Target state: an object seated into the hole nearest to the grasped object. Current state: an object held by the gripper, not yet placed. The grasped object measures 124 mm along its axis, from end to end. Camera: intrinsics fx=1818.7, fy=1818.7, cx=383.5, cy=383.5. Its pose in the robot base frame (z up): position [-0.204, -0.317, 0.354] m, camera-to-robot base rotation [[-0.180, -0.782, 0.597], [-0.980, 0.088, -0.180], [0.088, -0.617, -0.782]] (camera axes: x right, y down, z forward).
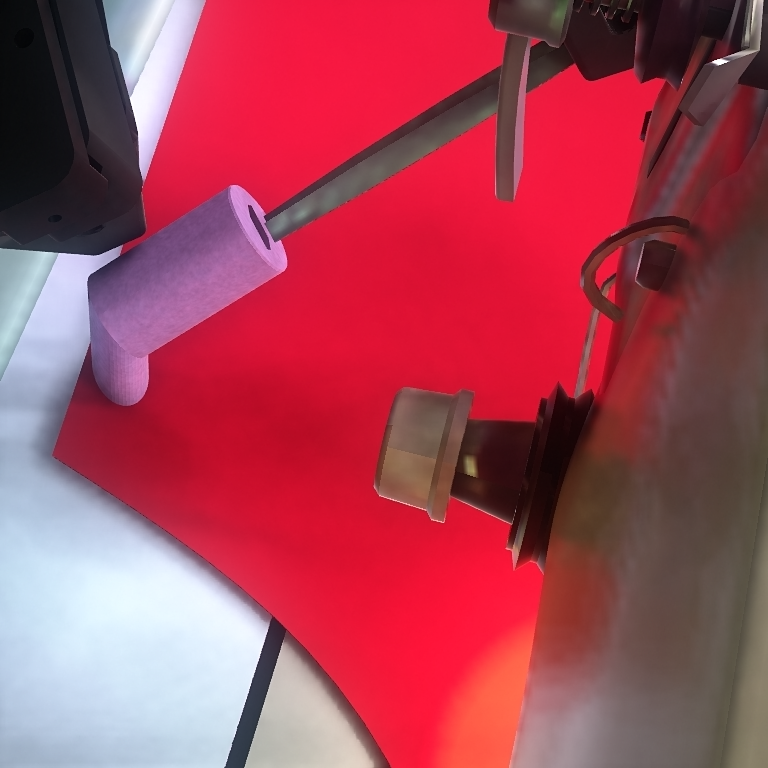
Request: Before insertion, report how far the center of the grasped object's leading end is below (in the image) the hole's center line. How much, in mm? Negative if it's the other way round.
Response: +1.7

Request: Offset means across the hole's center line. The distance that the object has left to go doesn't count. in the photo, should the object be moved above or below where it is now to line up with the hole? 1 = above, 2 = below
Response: 1

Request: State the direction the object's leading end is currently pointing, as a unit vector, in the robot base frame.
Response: [-0.18, 0.86, -0.48]

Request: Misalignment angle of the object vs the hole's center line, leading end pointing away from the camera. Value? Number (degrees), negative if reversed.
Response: -8

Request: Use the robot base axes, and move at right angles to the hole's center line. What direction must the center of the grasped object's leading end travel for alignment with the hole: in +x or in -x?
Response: +x

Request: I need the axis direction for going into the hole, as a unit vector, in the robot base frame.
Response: [-0.08, 0.82, -0.57]

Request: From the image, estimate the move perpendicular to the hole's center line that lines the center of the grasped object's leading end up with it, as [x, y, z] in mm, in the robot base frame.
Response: [2.4, 0.2, -0.1]

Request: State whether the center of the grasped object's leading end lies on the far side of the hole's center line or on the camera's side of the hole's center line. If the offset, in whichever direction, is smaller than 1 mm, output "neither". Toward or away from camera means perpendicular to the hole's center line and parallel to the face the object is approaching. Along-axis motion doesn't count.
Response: camera's side

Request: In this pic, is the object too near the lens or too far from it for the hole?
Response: Too near

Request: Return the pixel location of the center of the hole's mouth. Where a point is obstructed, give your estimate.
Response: x=259, y=227

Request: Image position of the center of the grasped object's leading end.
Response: x=268, y=230

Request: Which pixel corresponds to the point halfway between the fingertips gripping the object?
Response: x=603, y=57

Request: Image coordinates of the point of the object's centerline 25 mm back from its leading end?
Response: x=361, y=173

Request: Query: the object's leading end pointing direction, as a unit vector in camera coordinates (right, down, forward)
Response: [-0.85, 0.51, 0.12]

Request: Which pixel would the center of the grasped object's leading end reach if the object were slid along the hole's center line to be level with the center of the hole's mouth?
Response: x=261, y=234

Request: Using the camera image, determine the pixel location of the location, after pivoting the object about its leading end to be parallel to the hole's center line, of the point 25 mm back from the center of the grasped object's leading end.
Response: x=359, y=173
